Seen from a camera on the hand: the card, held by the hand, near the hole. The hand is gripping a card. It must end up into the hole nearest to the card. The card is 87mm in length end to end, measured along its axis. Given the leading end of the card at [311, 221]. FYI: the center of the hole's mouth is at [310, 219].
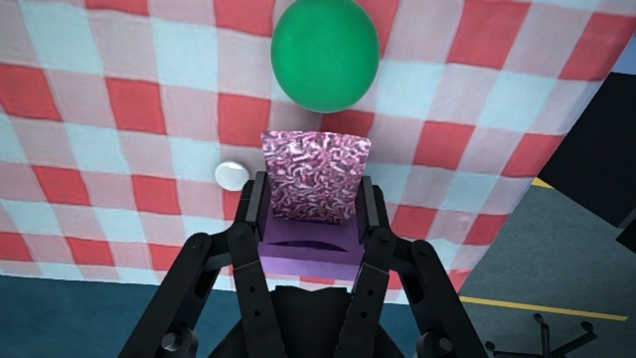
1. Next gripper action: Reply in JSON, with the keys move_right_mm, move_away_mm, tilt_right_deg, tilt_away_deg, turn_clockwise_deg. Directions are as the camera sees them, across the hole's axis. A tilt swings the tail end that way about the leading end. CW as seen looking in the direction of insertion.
{"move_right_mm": -0.5, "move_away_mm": 2.6, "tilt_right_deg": 1, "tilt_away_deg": 0, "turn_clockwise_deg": 0}
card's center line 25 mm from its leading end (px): [312, 202]
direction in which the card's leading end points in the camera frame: [-0.05, 0.64, 0.77]
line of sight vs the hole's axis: 31°
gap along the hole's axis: 1.4 mm
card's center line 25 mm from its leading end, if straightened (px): [312, 202]
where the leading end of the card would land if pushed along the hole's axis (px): [310, 222]
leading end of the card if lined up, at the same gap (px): [310, 218]
